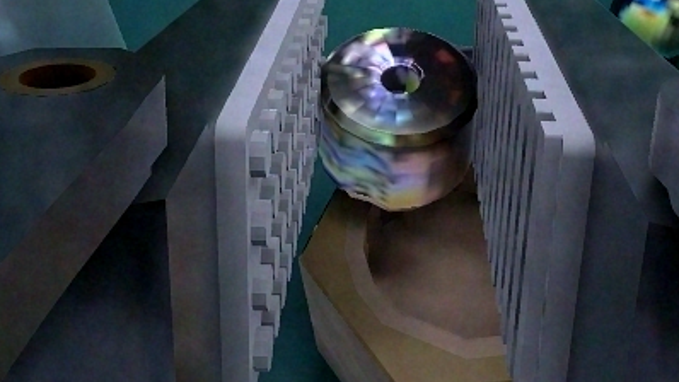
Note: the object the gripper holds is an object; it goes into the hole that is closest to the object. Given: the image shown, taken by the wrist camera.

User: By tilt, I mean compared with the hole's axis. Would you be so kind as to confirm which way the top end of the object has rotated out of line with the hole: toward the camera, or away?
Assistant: Away
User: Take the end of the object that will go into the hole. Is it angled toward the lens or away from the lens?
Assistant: Toward the lens
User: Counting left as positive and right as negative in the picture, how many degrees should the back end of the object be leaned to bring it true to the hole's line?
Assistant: 3.3°
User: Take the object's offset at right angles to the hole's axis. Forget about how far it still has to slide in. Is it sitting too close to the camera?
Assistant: No
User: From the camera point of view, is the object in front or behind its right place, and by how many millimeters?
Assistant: Behind, 9 mm
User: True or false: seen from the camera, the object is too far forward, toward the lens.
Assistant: False
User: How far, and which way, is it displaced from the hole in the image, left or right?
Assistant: 10 mm left
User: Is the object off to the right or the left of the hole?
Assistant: It's off to the left.
